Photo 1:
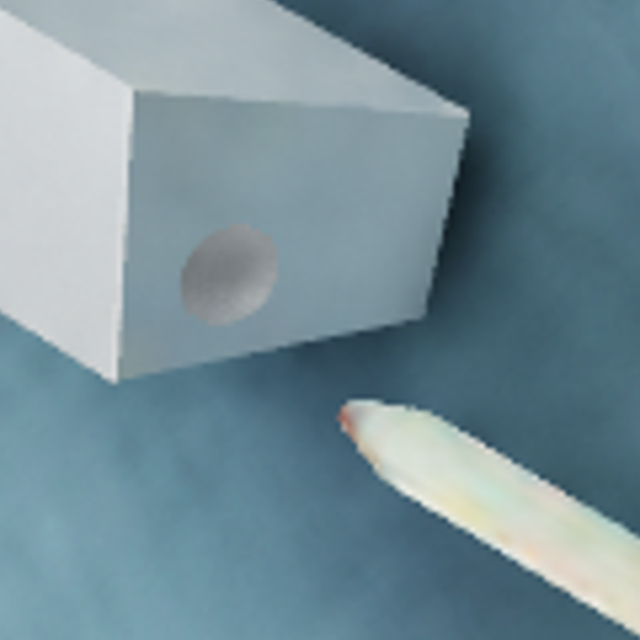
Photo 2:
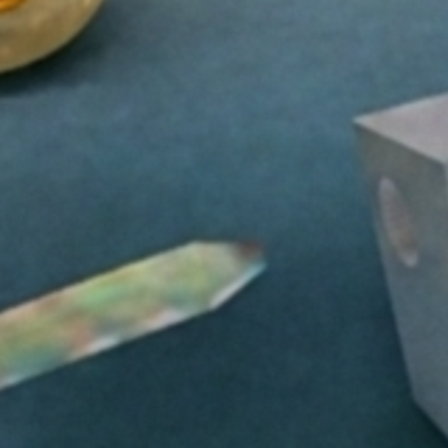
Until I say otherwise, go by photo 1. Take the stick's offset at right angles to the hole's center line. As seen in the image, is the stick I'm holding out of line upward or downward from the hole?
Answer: downward

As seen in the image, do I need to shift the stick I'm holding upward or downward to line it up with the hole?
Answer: upward

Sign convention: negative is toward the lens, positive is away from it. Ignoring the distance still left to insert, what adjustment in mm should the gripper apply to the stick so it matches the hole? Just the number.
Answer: -8.0

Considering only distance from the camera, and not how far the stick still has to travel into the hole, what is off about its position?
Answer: It is too far from the camera
